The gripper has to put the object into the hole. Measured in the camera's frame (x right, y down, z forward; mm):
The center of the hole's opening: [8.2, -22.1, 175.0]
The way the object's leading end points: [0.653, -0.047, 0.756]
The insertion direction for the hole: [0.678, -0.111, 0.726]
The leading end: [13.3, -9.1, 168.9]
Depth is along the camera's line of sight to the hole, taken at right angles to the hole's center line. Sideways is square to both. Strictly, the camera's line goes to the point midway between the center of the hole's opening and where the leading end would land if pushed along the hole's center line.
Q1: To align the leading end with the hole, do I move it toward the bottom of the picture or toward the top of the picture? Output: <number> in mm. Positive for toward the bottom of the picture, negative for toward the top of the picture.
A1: -12.8

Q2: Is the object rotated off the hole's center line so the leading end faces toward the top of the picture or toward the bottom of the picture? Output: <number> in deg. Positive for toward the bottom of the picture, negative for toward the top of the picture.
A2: 4

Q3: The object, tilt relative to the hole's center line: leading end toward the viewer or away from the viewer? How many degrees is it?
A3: 2 degrees away

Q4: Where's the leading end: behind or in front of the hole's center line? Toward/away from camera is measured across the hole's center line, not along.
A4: In front
